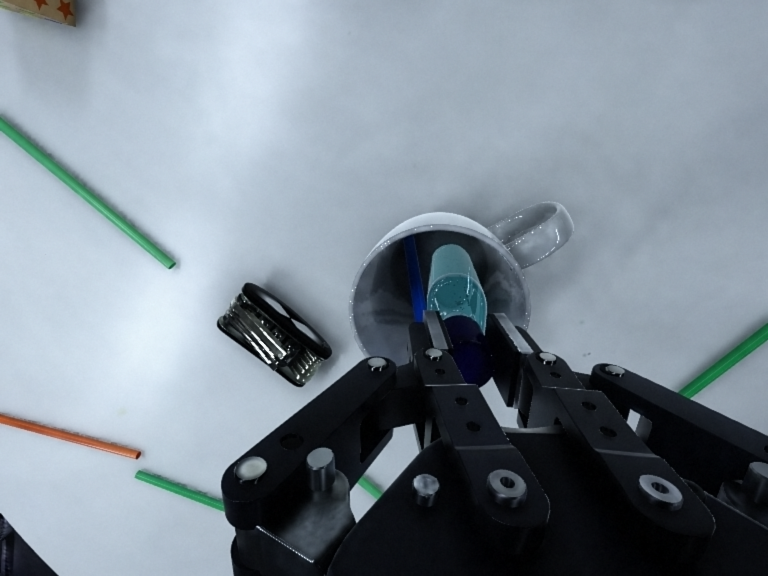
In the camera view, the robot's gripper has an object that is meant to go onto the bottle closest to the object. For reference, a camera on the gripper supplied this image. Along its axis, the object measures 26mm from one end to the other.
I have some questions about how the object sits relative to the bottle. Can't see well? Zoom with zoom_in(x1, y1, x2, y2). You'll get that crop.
zoom_in(380, 250, 500, 370)
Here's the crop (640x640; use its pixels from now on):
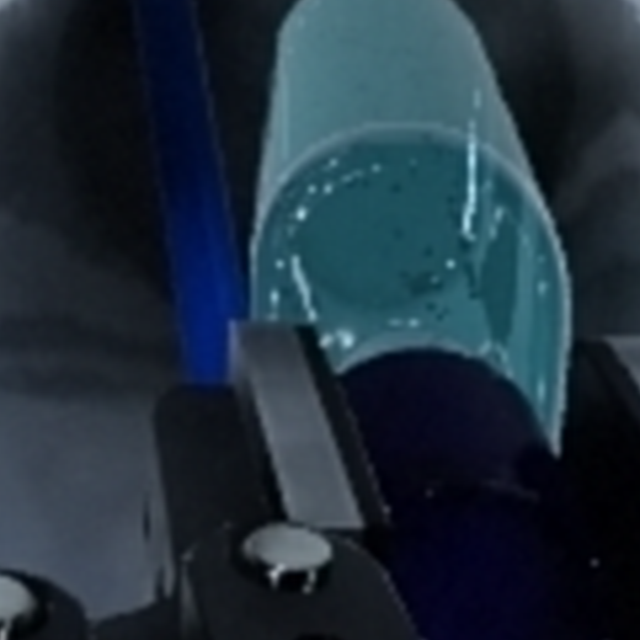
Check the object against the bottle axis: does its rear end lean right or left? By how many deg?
Right, 4 deg
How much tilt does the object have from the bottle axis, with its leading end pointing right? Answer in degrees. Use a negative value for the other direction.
-4
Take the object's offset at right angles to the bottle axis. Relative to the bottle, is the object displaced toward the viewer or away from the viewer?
Toward the viewer
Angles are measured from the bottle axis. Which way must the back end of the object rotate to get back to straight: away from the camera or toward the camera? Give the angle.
Toward the camera, 2°
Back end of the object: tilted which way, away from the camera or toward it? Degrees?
Away from the camera, 2°
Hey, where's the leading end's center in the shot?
(415, 464)
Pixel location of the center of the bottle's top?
(411, 404)
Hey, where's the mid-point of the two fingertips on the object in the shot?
(421, 455)
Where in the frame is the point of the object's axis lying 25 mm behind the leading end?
(457, 616)
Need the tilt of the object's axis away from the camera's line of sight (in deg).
28 deg
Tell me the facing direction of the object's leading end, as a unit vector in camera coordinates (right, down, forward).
[0.06, -0.34, 0.94]
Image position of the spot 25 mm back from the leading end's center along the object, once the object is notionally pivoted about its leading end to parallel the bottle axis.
(430, 609)
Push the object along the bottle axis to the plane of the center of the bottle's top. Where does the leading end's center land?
(406, 376)
